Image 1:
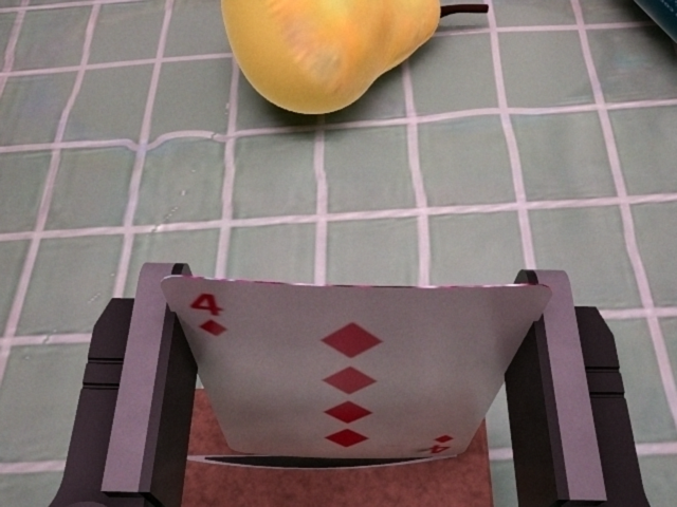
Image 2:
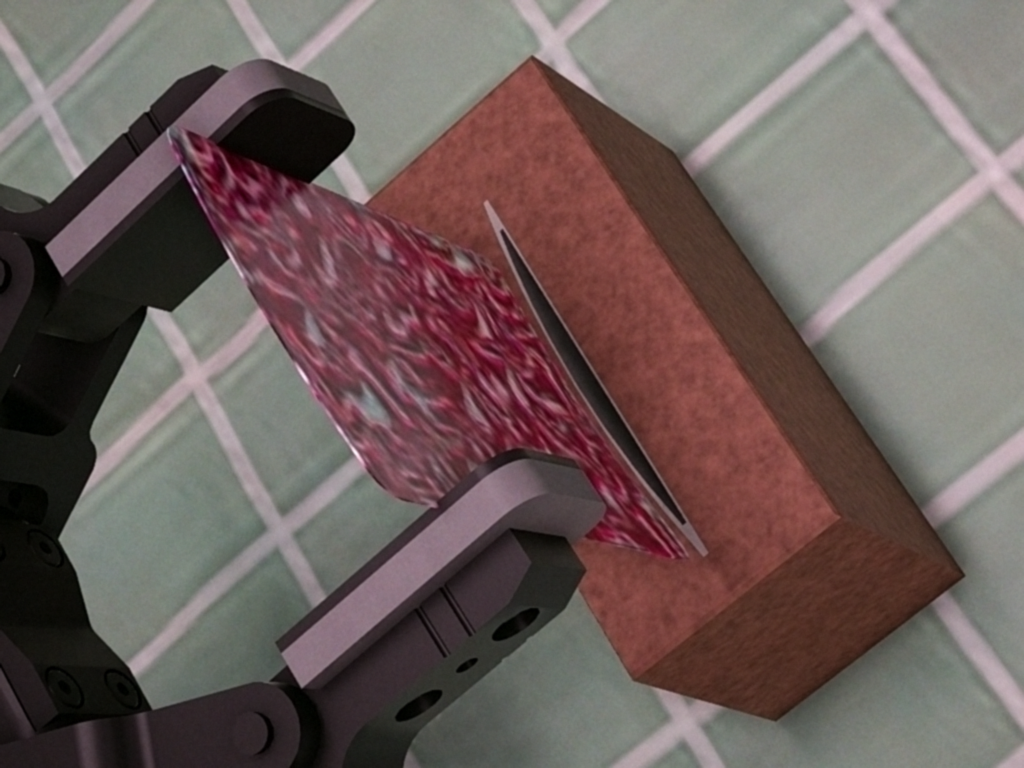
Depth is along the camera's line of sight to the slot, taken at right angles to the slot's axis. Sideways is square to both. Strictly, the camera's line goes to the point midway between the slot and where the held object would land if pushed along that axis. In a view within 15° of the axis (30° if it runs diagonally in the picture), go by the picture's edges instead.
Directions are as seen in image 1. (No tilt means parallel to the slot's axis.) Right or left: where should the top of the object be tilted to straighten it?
left
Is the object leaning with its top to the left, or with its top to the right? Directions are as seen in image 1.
Top to the right
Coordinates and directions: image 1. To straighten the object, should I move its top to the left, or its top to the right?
Top to the left
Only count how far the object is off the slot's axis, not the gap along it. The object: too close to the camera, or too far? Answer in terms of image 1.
Too close
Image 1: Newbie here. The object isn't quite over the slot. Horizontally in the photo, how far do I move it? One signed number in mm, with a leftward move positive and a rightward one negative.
+7.5 mm
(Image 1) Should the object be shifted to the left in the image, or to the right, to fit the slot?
It should be shifted to the left.
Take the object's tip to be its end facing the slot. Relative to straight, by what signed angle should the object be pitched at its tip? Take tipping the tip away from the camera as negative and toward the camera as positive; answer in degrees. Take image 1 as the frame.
+2°
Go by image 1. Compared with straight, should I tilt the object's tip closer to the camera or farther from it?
Closer to the camera.
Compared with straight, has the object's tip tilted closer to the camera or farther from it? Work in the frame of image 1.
Farther from the camera.
